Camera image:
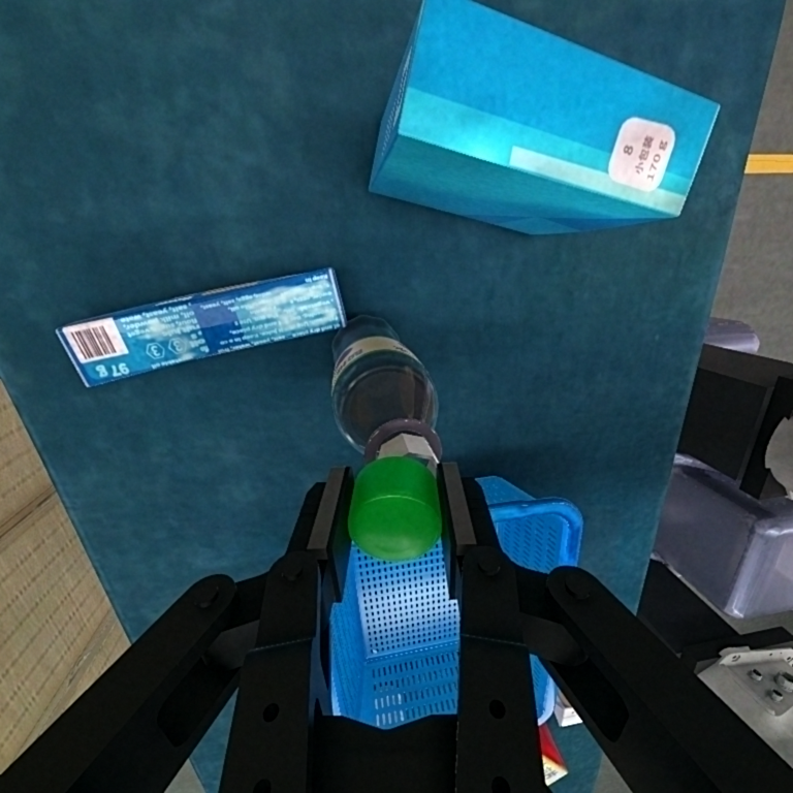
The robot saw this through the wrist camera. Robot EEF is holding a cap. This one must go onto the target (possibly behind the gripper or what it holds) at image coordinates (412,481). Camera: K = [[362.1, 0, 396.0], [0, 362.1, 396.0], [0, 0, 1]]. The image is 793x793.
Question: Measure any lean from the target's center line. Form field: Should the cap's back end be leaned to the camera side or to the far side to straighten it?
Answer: The back end should be leaned 2° to the camera side.
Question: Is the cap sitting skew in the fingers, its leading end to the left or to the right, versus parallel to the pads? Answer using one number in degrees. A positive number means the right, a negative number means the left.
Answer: 0
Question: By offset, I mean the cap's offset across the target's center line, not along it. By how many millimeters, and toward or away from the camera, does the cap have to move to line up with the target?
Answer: 2.0 mm away from the camera.
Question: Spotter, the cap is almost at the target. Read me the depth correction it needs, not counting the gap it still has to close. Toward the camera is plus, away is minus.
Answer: -2.0 mm
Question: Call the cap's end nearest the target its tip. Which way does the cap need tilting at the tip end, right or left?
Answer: Left
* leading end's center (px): [395, 491]
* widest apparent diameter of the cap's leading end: 84 px
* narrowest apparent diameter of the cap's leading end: 66 px
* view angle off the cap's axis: 40 degrees
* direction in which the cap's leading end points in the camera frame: [0.02, -0.43, 0.90]
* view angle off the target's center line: 36 degrees
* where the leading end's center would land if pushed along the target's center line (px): [393, 482]
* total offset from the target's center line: 7.4 mm
